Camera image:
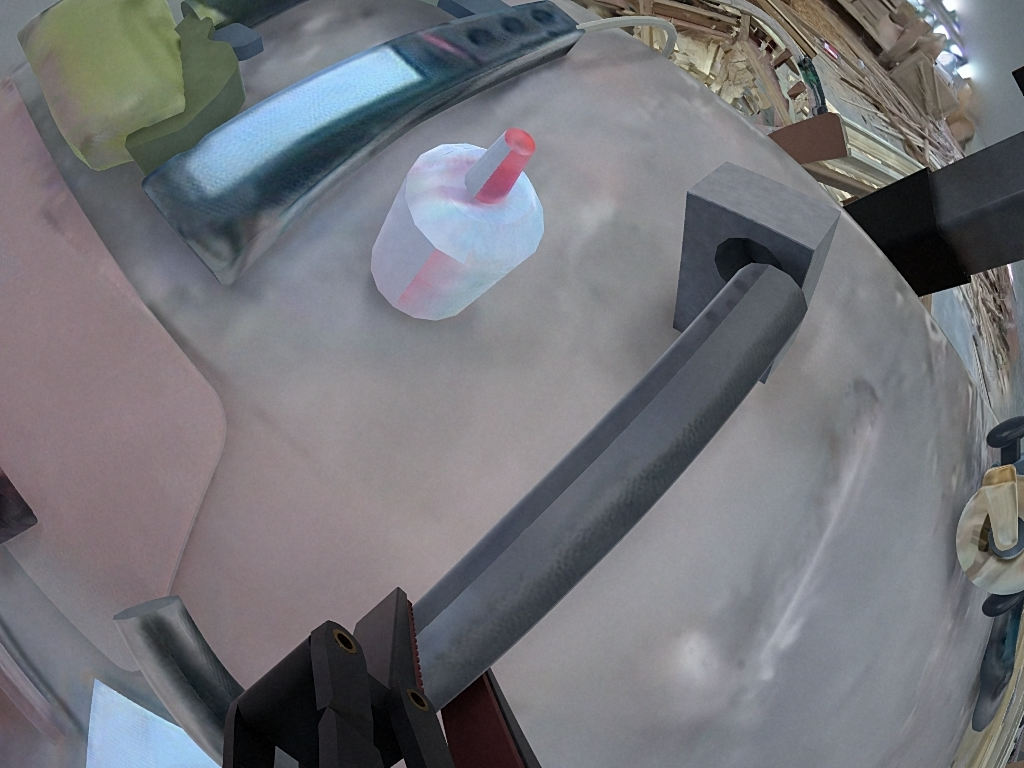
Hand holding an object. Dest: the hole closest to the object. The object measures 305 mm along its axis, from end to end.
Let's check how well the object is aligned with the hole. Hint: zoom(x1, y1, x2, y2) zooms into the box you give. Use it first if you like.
zoom(540, 160, 920, 540)
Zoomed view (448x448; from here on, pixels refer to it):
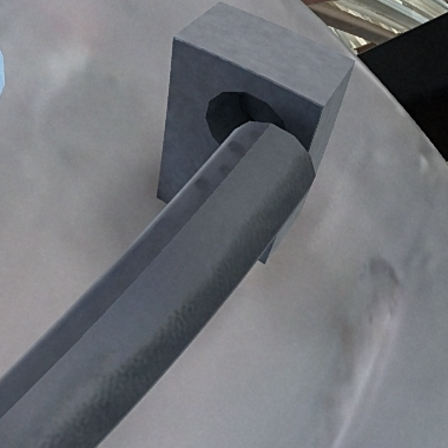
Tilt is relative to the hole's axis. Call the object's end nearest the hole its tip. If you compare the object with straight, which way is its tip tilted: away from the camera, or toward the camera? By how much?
Toward the camera, 5.4 degrees
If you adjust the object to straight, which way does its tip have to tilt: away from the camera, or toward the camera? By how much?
Away from the camera, 5.4 degrees
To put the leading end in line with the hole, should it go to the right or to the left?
left
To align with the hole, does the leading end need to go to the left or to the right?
left
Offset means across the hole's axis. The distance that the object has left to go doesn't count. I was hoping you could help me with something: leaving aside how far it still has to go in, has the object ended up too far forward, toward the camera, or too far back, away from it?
forward
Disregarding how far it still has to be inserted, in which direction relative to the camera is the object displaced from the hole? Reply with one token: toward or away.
toward
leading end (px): [272, 158]
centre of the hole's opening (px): [246, 129]
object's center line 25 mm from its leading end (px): [242, 197]
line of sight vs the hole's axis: 41.7°
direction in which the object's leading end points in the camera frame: [0.71, -0.66, 0.23]
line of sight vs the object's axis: 47.5°
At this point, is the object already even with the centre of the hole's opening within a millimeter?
no
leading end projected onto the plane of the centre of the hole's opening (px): [286, 141]
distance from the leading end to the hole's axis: 19 mm
